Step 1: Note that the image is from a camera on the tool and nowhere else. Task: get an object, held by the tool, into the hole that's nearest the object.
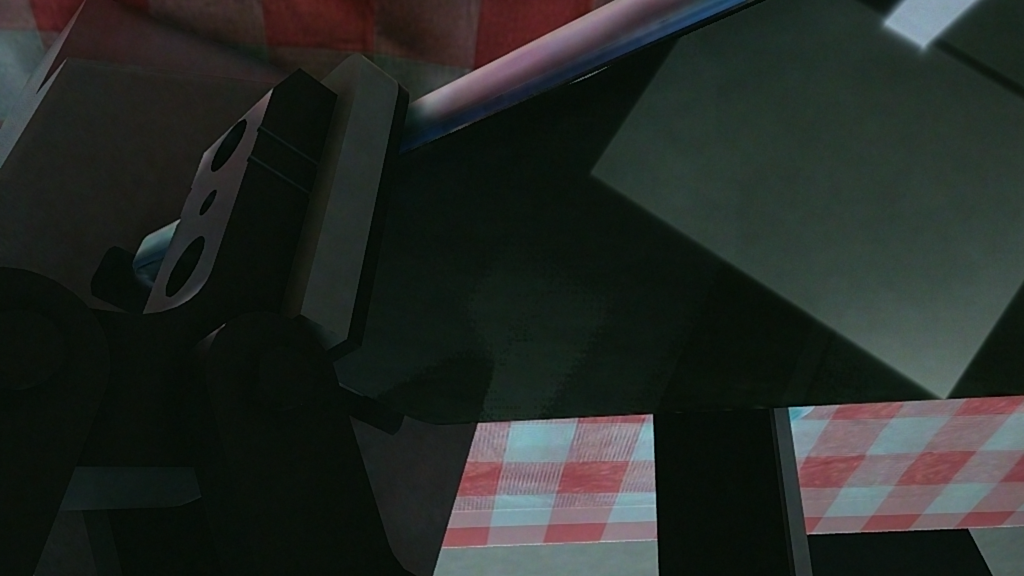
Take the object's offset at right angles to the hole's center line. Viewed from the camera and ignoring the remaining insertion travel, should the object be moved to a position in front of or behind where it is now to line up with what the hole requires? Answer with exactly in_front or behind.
behind
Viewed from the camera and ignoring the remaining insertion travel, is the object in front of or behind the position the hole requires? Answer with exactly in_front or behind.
in_front
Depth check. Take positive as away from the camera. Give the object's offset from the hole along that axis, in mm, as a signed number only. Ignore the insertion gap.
-2
